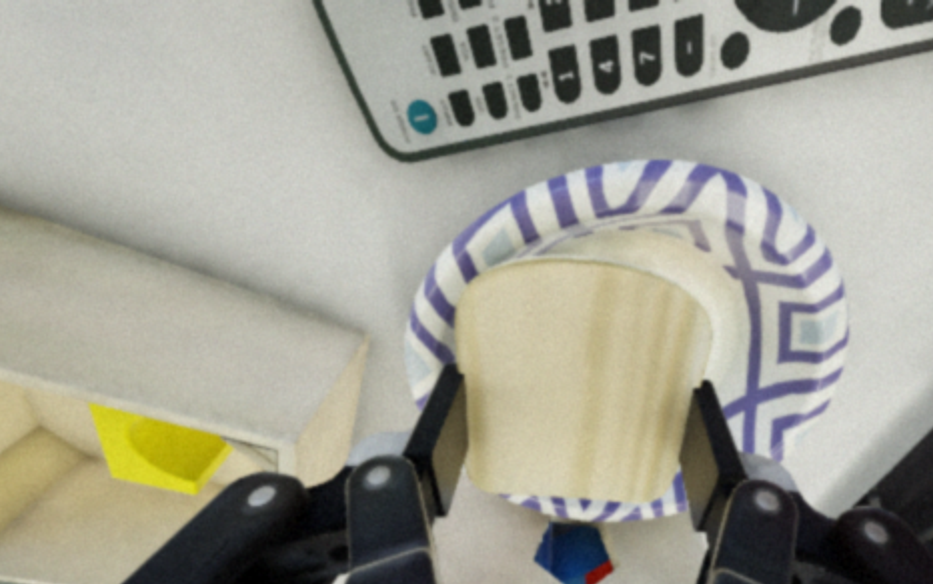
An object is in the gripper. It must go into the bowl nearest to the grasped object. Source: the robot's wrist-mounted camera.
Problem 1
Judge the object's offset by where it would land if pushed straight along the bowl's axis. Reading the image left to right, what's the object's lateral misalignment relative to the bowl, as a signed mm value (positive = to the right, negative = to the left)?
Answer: -14.0 mm
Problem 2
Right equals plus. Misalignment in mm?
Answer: -14.0 mm
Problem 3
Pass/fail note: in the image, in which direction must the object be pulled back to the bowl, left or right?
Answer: Right
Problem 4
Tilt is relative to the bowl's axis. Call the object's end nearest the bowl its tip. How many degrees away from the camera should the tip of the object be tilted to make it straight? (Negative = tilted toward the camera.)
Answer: -15°
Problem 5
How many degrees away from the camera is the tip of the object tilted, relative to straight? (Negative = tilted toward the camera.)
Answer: 15°
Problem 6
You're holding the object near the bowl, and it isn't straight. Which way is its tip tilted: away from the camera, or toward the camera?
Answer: away
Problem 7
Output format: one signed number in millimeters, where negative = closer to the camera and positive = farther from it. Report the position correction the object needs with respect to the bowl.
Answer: 25.1
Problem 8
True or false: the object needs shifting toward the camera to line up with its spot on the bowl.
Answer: False
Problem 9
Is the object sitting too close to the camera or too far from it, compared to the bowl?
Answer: Too close
